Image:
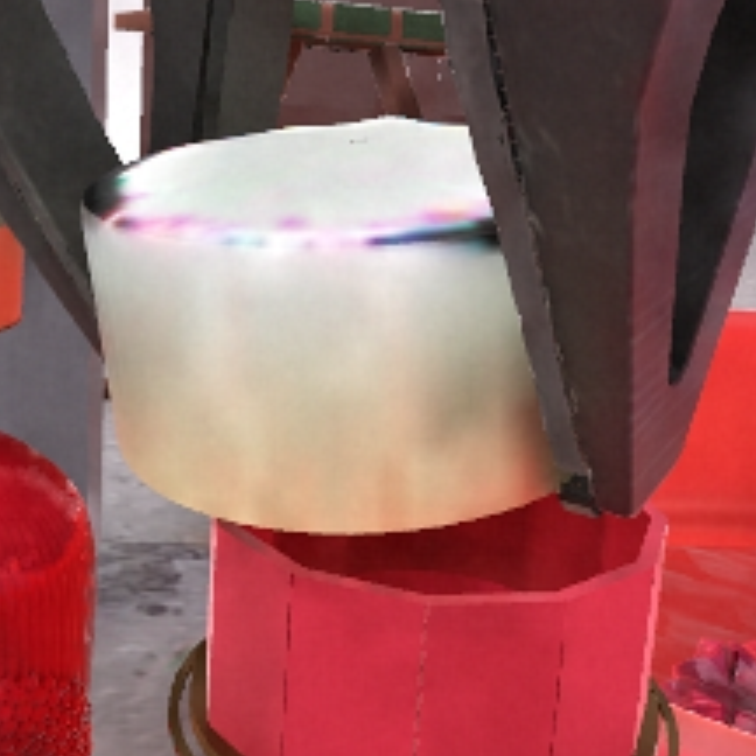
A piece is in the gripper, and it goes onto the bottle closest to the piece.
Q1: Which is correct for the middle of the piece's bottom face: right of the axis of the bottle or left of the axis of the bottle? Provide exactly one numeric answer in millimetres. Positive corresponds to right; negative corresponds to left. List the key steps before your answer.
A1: Lower end at (373, 407), bottle at (438, 496)
Gap along the axis ≈ 6.4 mm
Pushed straight on, it lands at (369, 473)
Its miss has a component of 71.1 px left
Scale that way ≈ 11.0 px/mm
Offset = 71.1 / 11.0 = 6.5 mm
=> -6.5
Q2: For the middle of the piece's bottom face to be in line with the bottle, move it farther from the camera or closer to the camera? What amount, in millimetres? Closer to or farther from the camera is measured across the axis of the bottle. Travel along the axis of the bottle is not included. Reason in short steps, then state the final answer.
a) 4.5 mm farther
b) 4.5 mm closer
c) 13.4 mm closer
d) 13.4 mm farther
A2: Lower end at (373, 407), bottle at (438, 496)
Gap along the axis ≈ 6.4 mm
Pushed straight on, it lands at (369, 473)
Its miss has a component of 17.9 px farther from the camera
Scale that way ≈ 4.01 px/mm
Offset = 17.9 / 4.01 = 4.5 mm
=> b
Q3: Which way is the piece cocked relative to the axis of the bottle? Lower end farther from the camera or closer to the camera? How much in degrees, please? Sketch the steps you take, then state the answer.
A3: If it were straight, the piece would be seen about 73° from end-on
It's seen about 65° from end-on
Its top leans 73 - 65 = 8° closer to the camera, so its lower end points farther from the camera
=> 8° farther
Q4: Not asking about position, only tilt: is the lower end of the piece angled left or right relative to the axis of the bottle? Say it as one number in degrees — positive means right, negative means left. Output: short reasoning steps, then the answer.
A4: Lower end at (373, 407)
20 mm back along its center line: (363, 195)
If it were straight, that would be at (386, 190)
The difference has a component of 21.0 px left
At about 11.46 px/mm, that's 21.0 / 11.46 = 1.8 mm
Its top leans asin(1.8 / 20) = 5° that way, so its lower end points right
=> +5
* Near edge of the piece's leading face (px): (358, 541)
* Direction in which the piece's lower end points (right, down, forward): [0.03, 0.95, 0.32]
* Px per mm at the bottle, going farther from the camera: 4.2
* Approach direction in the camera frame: [-0.06, 0.98, 0.18]
